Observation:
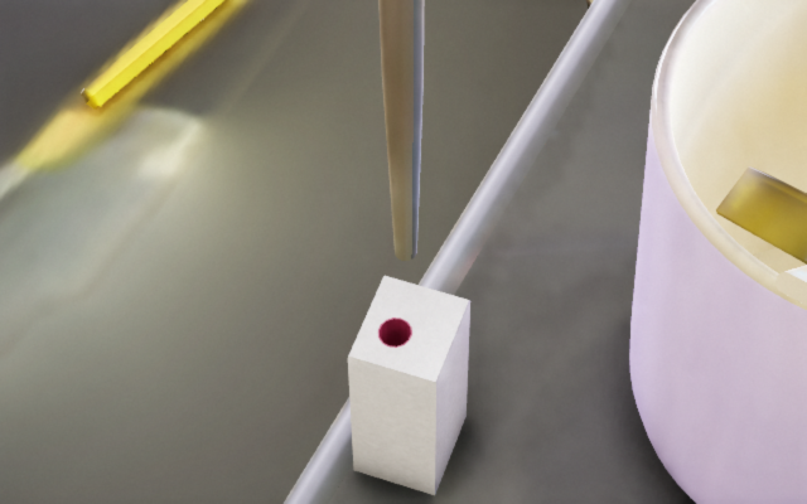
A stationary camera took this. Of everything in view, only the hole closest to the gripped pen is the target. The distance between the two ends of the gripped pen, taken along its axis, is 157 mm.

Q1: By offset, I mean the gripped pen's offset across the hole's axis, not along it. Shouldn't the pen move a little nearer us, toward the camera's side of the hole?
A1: No
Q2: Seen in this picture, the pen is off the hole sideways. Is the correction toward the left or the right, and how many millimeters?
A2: Toward the left, 2.1 mm
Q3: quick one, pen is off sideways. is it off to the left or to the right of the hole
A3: to the right
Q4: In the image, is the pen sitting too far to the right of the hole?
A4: Yes
